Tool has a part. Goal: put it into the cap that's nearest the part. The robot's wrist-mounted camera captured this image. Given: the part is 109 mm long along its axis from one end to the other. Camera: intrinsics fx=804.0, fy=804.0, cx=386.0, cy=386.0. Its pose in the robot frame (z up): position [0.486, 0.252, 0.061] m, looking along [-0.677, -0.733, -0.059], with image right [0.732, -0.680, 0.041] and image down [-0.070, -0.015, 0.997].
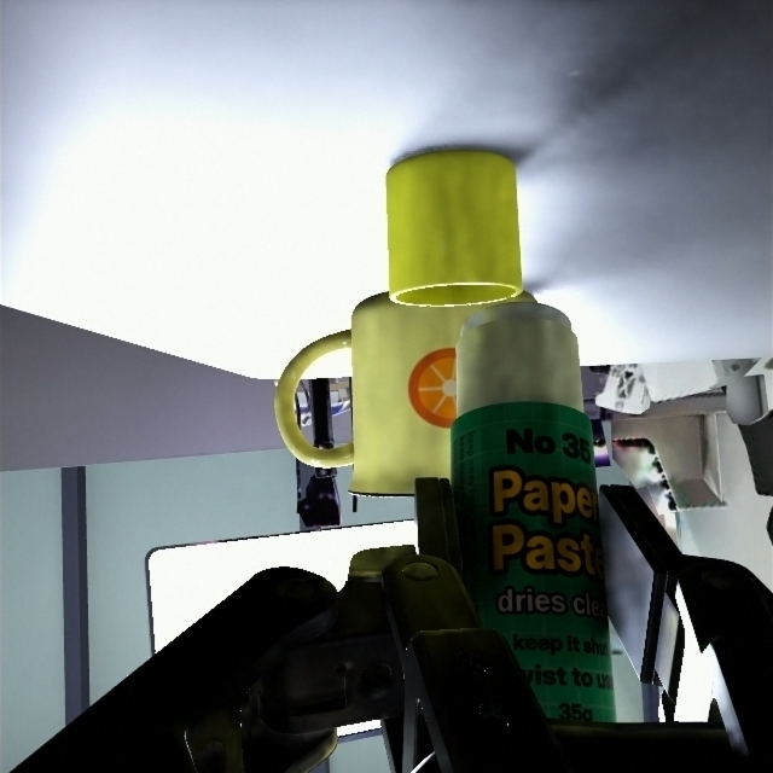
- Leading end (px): (515, 327)
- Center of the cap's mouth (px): (455, 295)
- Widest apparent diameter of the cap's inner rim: 121 px
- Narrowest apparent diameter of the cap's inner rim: 20 px
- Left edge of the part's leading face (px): (460, 329)
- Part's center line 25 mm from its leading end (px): (520, 430)
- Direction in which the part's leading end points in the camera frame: [0.03, -0.91, 0.41]
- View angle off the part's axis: 61.5°
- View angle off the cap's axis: 80.4°
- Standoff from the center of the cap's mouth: 8 mm
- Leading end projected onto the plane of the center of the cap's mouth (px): (513, 291)

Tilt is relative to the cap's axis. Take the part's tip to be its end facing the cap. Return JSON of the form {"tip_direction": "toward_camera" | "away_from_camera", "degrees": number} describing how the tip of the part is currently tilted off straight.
{"tip_direction": "away_from_camera", "degrees": 21.4}

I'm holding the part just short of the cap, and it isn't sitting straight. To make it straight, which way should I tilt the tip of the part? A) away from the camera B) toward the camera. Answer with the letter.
B

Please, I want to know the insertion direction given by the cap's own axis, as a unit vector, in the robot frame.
[0.00, 0.00, -1.00]

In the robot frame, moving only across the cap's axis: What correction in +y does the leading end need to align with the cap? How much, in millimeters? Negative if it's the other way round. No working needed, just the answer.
7

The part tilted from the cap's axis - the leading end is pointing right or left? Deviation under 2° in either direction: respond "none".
none

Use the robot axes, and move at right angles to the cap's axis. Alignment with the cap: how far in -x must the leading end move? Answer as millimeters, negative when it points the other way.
11

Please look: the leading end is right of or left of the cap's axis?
Right

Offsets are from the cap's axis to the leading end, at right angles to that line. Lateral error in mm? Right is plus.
13 mm

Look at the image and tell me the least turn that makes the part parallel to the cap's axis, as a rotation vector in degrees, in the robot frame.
[18, -12, 0]
